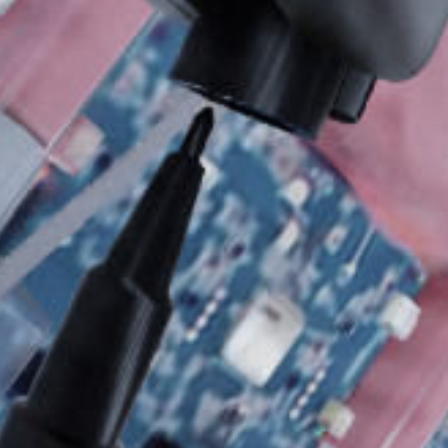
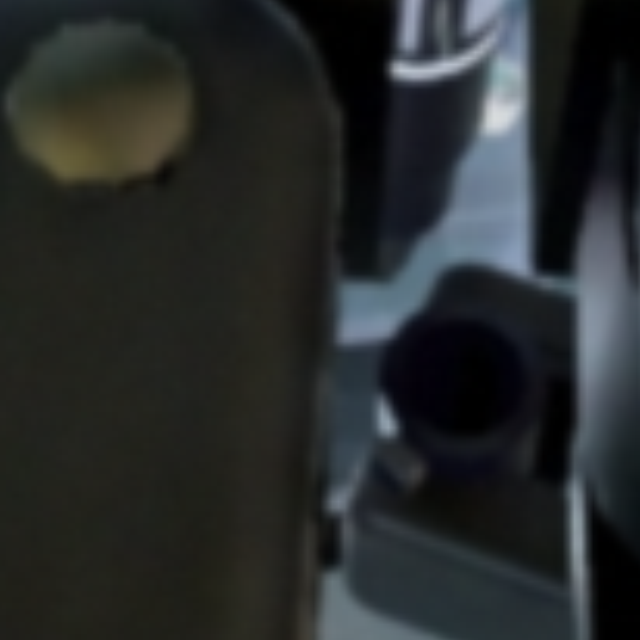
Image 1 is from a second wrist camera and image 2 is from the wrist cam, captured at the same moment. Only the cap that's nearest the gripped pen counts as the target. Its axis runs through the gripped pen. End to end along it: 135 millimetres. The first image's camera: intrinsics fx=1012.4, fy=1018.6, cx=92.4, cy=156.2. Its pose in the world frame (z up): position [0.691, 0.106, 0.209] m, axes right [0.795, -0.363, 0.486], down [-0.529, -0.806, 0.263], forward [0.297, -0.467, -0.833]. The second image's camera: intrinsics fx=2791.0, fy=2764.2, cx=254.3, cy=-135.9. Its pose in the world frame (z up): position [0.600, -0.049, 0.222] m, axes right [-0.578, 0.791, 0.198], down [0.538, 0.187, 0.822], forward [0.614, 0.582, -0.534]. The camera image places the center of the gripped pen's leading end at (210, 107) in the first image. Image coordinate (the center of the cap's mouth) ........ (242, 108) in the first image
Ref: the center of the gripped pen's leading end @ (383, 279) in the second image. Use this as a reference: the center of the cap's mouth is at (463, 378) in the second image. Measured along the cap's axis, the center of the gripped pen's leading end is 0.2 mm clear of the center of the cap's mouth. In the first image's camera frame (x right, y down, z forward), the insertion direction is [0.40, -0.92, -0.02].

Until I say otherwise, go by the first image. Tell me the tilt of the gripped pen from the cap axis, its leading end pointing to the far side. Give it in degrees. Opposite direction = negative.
0.5
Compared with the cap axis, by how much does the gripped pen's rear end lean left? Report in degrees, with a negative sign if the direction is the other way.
0.5
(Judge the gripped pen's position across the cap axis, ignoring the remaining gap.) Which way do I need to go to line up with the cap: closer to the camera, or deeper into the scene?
Closer to the camera.
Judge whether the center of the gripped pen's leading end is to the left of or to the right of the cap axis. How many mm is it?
2.1 mm left
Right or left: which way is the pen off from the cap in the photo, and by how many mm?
Left, 2.1 mm
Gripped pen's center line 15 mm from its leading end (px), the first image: (130, 288)
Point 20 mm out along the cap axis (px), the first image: (124, 379)
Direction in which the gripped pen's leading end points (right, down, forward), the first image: [0.41, -0.91, -0.01]
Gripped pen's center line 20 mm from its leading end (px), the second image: (397, 151)
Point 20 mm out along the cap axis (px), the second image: (482, 258)
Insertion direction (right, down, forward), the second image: [0.01, 0.51, 0.86]
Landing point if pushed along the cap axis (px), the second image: (383, 280)
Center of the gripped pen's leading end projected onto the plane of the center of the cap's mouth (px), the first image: (211, 105)
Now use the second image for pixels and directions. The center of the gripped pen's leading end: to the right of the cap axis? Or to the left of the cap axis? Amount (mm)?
5.9 mm left
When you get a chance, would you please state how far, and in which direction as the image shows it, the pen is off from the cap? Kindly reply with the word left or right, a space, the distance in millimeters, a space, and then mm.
left 5.9 mm
